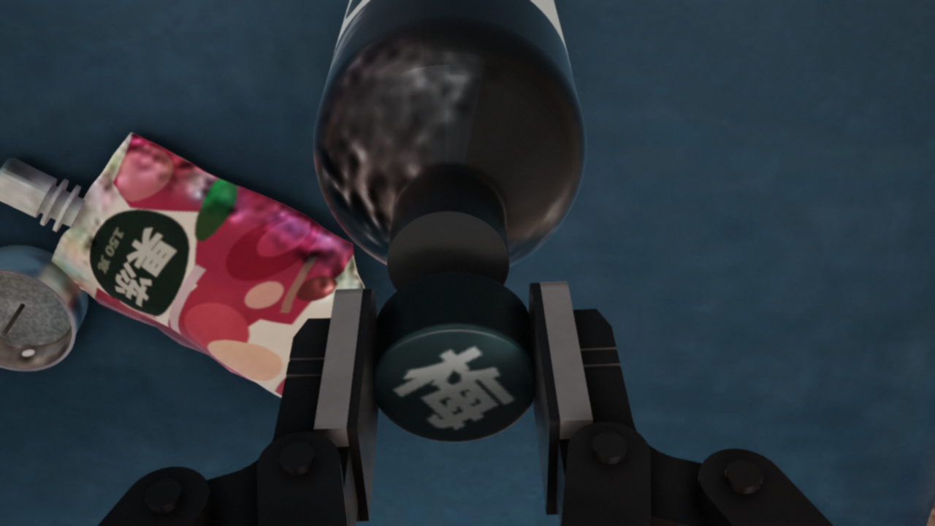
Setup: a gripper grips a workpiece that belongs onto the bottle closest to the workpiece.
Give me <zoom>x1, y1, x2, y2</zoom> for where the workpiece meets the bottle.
<zoom>280, 120, 610, 450</zoom>
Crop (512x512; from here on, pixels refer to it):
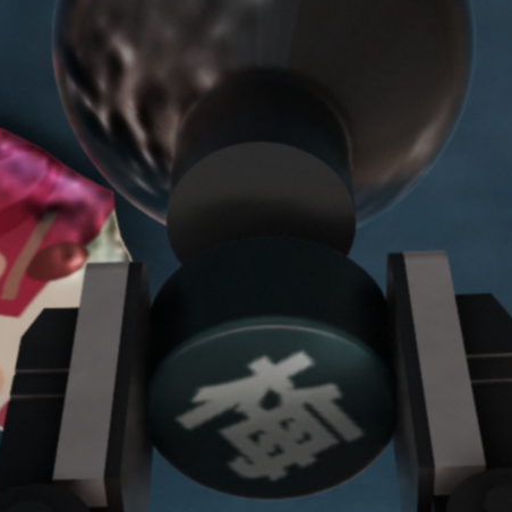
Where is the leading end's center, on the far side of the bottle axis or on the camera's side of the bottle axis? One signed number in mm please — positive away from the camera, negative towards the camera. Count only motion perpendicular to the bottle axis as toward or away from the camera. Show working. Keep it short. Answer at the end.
Leading end at (269, 330), bottle at (261, 224)
Gap along the axis ≈ 12.4 mm
Pushed straight on, it lands at (270, 273)
Its miss has a component of 48.4 px away from the camera
Scale that way ≈ 6.54 px/mm
Offset = 48.4 / 6.54 = 7.4 mm
Answer: 7.4
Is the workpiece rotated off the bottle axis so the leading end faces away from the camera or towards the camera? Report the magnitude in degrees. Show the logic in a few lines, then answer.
Leading end at (269, 330)
10 mm back along its center line: (271, 387)
If it were straight, that would be at (269, 380)
The difference has a component of 7.2 px away from the camera
At about 6.74 px/mm, that's 7.2 / 6.74 = 1.1 mm
Its back end leans asin(1.1 / 10) = 6° that way, so its leading end points towards the camera
Answer: Towards, 6°
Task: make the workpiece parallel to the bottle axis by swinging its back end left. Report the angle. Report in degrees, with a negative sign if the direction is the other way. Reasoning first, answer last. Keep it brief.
Leading end at (269, 330)
10 mm back along its center line: (271, 387)
If it were straight, that would be at (269, 380)
The difference has a component of 2.0 px right
At about 8.55 px/mm, that's 2.0 / 8.55 = 0.2 mm
Its back end leans asin(0.2 / 10) = 1° that way, so its leading end points left
Answer: 1
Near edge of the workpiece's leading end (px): (271, 235)
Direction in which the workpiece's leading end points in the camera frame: [-0.03, -0.62, 0.78]
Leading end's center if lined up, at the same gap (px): (260, 279)
